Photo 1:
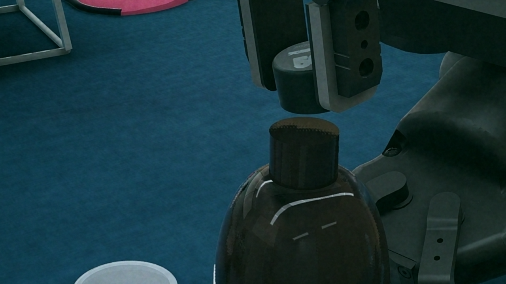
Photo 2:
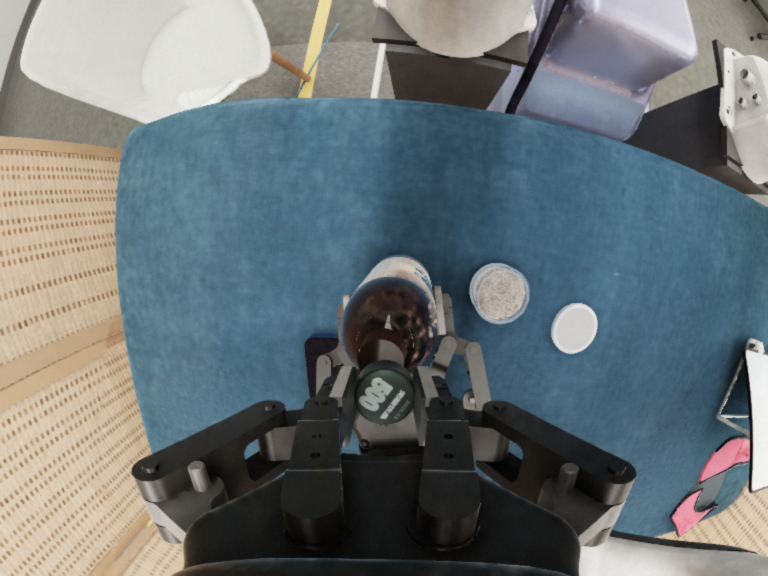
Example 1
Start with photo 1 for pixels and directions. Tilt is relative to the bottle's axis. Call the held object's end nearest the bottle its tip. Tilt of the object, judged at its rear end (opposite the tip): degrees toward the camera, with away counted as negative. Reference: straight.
2°
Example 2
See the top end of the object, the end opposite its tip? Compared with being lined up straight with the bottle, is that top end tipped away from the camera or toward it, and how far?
Toward the camera, 2 degrees.
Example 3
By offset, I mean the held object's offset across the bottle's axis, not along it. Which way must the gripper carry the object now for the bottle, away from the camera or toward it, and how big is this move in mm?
Toward the camera, 8.8 mm.
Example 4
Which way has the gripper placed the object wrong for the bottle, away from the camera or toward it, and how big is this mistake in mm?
Away from the camera, 8.8 mm.
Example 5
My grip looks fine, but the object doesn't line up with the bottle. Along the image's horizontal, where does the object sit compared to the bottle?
To the right of it.
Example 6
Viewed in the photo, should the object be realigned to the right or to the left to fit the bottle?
Left
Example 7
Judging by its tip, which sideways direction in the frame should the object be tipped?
Left
